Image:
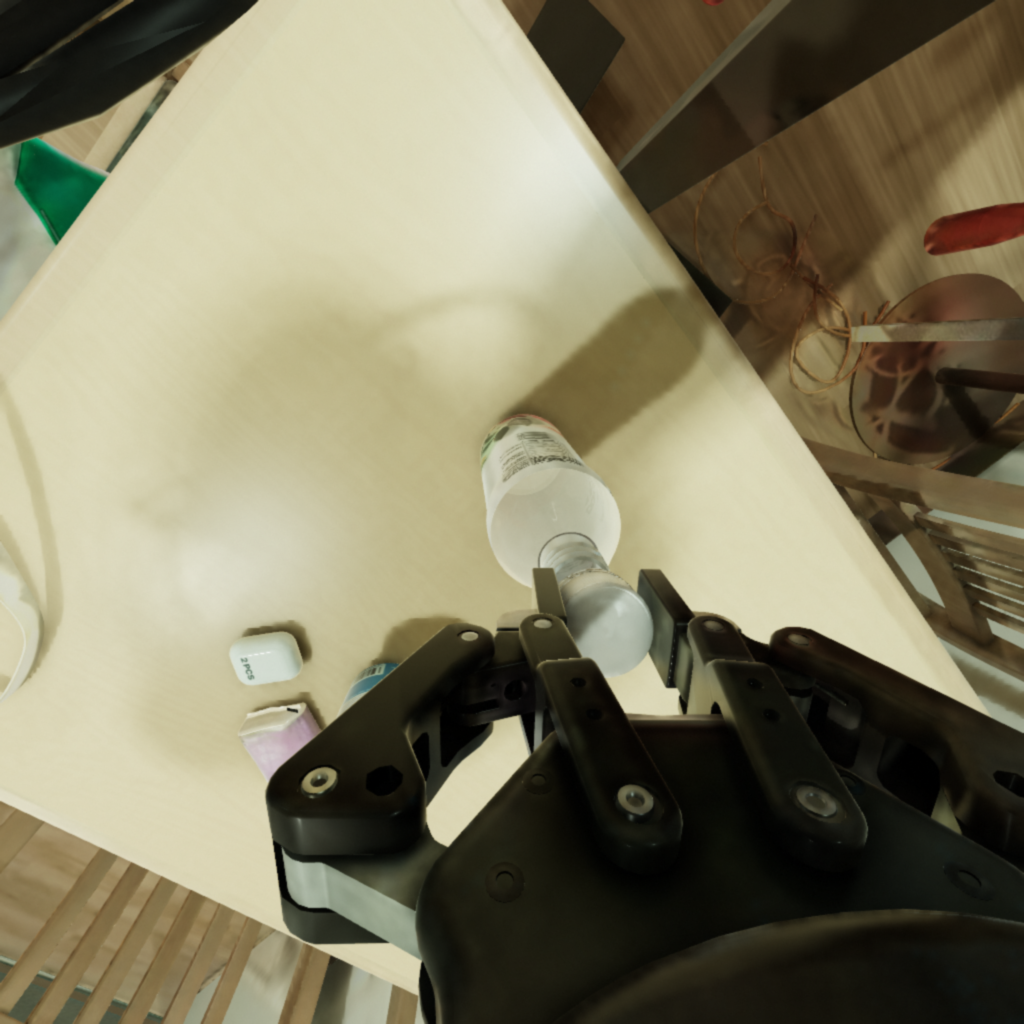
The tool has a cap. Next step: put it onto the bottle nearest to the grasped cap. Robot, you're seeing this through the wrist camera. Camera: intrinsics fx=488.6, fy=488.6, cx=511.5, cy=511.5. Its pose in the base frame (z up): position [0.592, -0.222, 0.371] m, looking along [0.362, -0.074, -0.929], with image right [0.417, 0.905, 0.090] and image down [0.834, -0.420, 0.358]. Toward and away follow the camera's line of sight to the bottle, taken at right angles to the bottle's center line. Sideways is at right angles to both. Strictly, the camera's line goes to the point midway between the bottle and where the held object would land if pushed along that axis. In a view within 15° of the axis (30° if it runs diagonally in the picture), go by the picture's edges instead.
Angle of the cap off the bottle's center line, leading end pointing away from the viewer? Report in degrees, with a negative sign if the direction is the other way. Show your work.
If it were straight, the cap would be seen about 36° from end-on
It's seen about 16° from end-on
Its tail end leans 36 - 16 = 20° toward the viewer, so its leading end points away from the viewer
Final answer: 20

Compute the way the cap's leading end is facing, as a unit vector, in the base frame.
[0.35, -0.09, -0.93]

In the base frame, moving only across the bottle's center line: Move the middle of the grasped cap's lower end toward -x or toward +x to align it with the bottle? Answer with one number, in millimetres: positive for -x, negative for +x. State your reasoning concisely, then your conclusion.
Move to the right ≈ -0.2 mm, along [0.02, 1.00, 0.00]
Move away from the viewer ≈ 0.1 mm, along [1.00, -0.02, 0.00]
x: -0.2 × 0.02 + 0.1 × 1.0 = 0.1 mm
Final answer: -0.1

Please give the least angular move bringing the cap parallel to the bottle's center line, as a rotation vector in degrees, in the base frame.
[5, 20, 0]

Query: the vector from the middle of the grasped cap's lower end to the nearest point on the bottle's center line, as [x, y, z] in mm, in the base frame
[0.1, -0.2, 0.0]

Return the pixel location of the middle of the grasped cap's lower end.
(592, 614)

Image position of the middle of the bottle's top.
(579, 585)

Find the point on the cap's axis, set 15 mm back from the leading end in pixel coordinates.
(601, 624)

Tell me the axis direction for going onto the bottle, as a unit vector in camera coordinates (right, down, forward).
[-0.09, -0.36, 0.93]

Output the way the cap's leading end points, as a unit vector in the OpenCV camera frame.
[-0.02, -0.01, 1.00]

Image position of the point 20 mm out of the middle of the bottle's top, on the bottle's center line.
(591, 613)

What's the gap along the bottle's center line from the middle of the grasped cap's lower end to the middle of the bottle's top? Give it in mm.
20.8 mm

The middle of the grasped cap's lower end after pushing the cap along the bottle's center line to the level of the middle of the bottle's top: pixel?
(579, 584)

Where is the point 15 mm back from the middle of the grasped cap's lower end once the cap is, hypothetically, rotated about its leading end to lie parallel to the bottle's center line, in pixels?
(603, 639)
